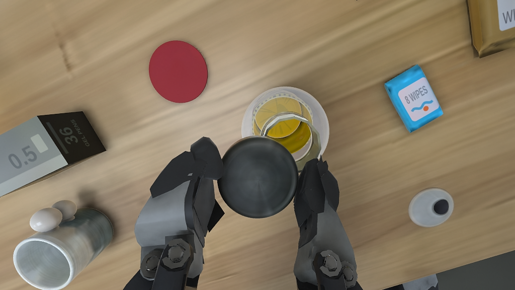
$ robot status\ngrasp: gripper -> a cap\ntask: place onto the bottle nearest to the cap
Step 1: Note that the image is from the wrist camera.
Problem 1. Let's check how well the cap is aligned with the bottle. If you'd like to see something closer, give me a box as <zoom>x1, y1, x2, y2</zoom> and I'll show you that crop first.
<zoom>150, 50, 390, 290</zoom>
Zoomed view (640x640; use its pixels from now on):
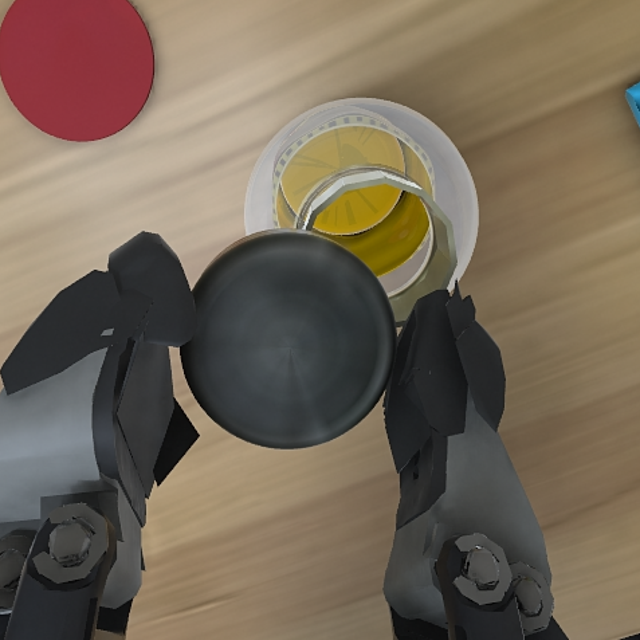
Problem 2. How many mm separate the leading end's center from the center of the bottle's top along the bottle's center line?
Hard to tell from nearly end-on: roughly 8 to 23 mm. A look from the side would settle it.
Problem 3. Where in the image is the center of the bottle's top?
(377, 256)
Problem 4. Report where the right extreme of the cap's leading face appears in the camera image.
(381, 315)
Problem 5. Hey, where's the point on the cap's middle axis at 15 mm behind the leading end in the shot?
(288, 341)
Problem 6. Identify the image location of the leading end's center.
(285, 325)
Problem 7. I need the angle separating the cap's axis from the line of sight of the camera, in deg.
12°
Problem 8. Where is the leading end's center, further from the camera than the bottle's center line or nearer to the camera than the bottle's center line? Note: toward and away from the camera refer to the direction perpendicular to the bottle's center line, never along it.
further
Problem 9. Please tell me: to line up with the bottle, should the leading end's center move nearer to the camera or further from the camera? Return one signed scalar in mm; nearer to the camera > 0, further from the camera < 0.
10.6
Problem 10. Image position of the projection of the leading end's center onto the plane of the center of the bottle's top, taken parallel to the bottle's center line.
(287, 309)
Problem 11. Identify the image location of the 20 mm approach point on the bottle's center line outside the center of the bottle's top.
(387, 281)
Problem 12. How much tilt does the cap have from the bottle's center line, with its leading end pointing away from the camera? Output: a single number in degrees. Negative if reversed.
8
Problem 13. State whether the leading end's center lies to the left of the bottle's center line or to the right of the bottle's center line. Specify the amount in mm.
left, 21.2 mm
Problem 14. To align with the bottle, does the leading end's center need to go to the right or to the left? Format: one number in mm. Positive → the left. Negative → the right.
-21.2
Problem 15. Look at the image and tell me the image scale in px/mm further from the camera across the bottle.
4.3
